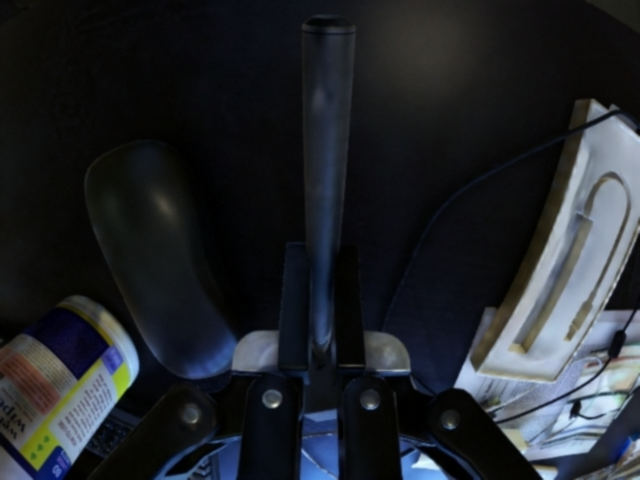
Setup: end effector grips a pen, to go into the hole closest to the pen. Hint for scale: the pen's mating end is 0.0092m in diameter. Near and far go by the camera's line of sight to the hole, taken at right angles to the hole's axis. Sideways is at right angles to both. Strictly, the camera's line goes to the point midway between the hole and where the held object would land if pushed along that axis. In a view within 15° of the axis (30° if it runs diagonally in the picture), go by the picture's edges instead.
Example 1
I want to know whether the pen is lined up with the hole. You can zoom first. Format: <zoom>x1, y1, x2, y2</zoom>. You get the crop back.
<zoom>270, 320, 370, 420</zoom>
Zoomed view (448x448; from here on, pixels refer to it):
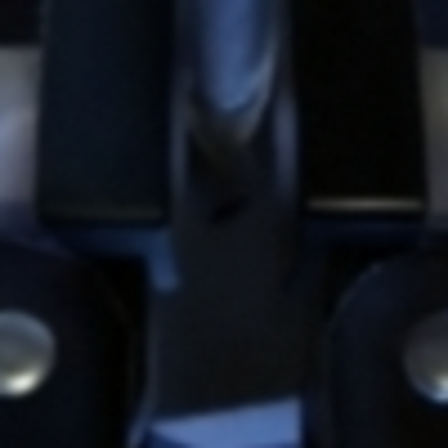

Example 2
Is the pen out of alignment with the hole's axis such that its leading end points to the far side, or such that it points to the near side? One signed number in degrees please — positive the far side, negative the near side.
-0.3

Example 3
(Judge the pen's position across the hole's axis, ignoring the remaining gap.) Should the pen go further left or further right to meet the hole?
left

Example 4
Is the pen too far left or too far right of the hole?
right

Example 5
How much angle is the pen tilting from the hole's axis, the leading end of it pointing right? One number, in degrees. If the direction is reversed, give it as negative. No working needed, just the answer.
-10.8

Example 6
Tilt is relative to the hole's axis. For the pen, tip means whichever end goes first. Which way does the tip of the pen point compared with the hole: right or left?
Left

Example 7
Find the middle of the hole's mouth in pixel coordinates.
(205, 175)

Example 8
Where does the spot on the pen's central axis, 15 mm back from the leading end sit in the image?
(223, 88)

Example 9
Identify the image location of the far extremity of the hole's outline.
(181, 133)

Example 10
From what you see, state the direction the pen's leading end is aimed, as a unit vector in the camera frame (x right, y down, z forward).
[-0.01, 0.68, 0.74]

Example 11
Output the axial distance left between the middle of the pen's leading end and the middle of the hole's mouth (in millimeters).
2.8

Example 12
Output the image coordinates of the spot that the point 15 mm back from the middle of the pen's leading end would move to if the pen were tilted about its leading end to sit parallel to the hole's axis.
(198, 102)

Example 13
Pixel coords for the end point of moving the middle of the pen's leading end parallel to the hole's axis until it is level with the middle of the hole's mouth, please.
(226, 153)
